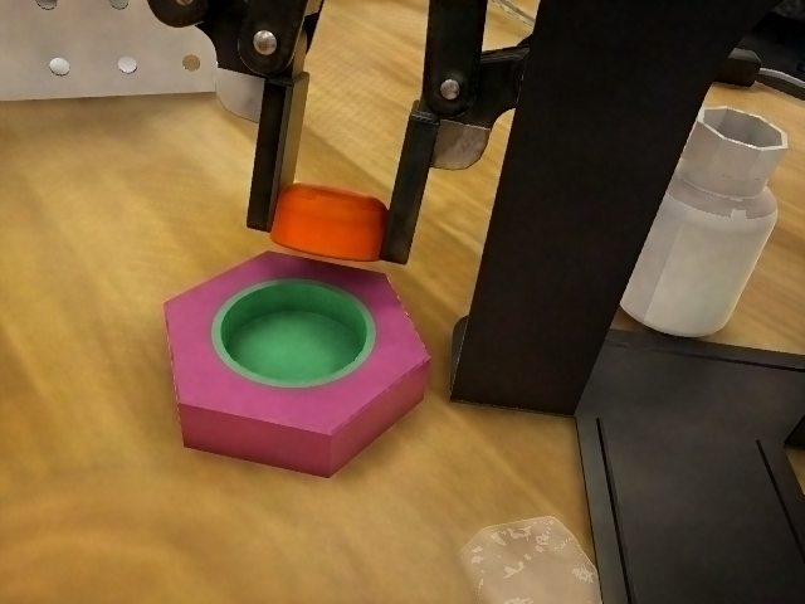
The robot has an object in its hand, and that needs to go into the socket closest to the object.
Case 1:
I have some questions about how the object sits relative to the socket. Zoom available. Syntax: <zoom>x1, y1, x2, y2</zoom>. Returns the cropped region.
<zoom>190, 80, 560, 450</zoom>
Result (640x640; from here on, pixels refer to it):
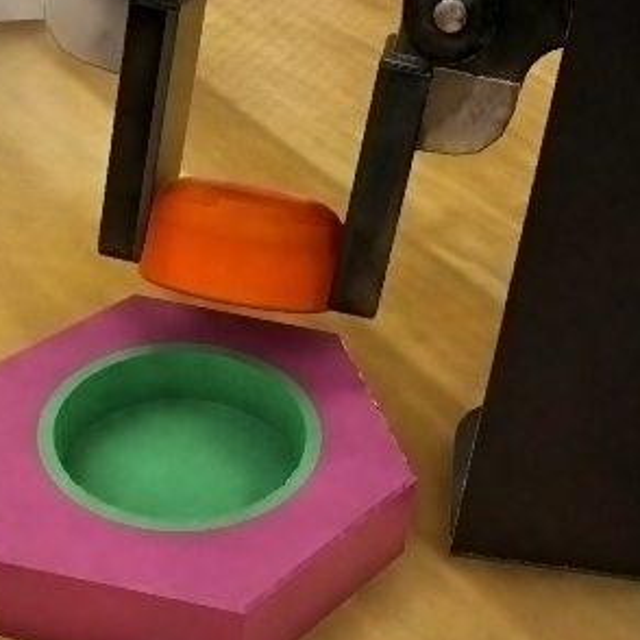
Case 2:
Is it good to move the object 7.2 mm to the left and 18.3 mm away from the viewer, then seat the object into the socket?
Not yet. That move goes the wrong way. Tilt the object's top 8 degrees to the left and 27 degrees toward the viewer, pivoting on its bottom. Move the object 7.2 mm to the left and 18.3 mm toward the viewer. Then guide it straight in.
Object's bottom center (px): (236, 291)
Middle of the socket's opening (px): (181, 428)
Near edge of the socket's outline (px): (176, 519)
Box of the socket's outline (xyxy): [53, 351, 305, 519]
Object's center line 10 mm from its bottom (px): (248, 224)
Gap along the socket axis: 11.1 mm
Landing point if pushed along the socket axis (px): (234, 350)
